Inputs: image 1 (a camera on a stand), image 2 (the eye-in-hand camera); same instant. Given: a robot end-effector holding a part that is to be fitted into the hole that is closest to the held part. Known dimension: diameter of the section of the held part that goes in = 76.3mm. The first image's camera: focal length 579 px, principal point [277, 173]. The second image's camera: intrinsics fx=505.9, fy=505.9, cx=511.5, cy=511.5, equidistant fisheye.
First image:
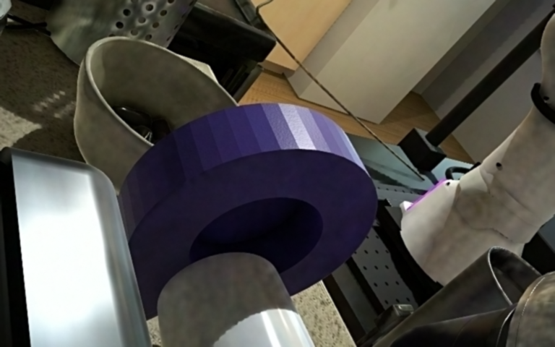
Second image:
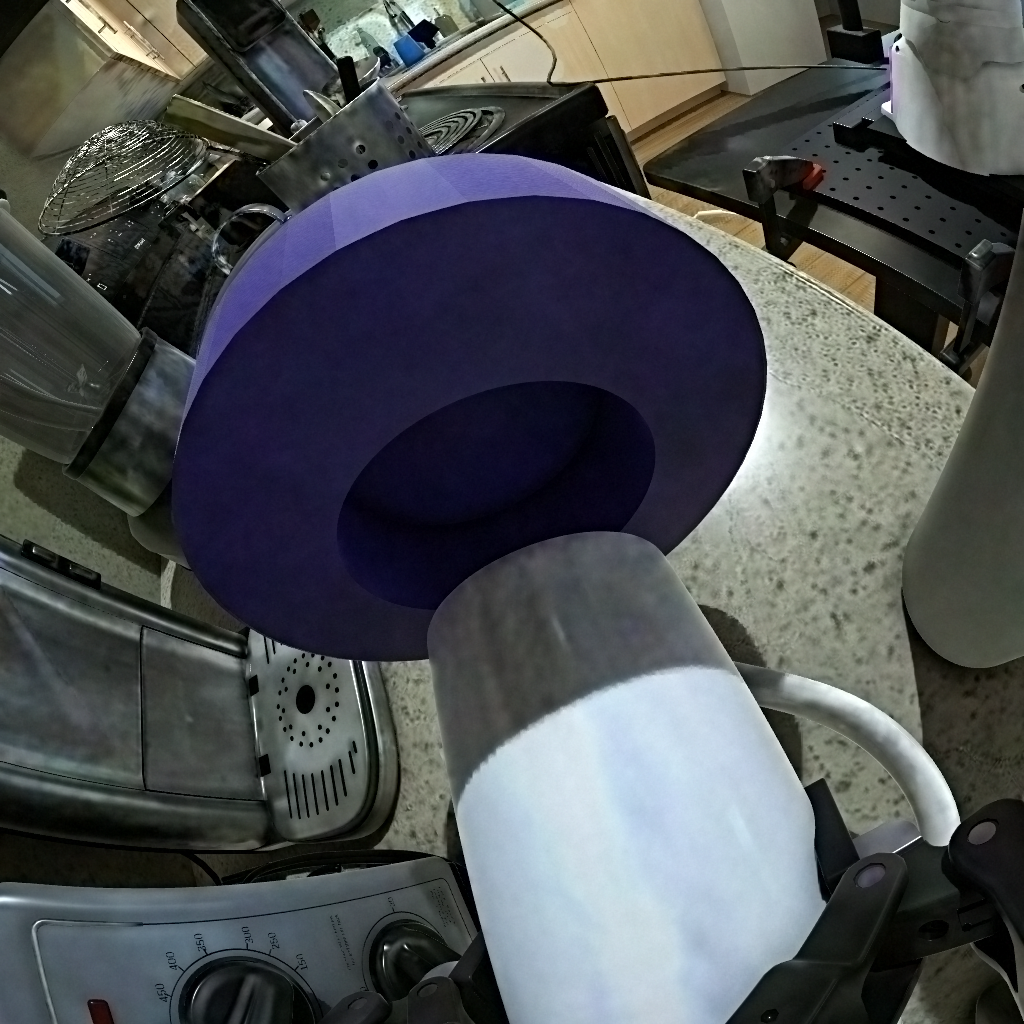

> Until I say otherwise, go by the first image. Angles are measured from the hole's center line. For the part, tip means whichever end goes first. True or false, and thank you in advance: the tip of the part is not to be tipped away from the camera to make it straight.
True
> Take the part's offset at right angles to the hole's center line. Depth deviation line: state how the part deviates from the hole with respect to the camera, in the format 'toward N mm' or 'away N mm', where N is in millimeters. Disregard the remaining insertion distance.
away 18.4 mm
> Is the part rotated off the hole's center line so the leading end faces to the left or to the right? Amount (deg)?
1° left
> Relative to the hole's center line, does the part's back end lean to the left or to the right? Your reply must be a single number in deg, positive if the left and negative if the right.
-1
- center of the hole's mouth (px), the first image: [257, 244]
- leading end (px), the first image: [217, 289]
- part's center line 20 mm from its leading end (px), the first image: [226, 318]
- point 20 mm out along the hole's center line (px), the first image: [267, 273]
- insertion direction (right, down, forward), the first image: [-0.30, -0.71, 0.63]
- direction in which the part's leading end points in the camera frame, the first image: [-0.31, -0.67, 0.68]
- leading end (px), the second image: [547, 605]
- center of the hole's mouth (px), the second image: [506, 520]
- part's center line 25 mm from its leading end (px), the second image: [577, 683]
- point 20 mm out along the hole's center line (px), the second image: [535, 589]
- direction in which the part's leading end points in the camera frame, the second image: [-0.28, -0.74, 0.62]
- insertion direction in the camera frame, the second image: [-0.33, -0.75, 0.58]
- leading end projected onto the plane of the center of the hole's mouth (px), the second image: [536, 580]
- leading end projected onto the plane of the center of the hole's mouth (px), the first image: [214, 277]
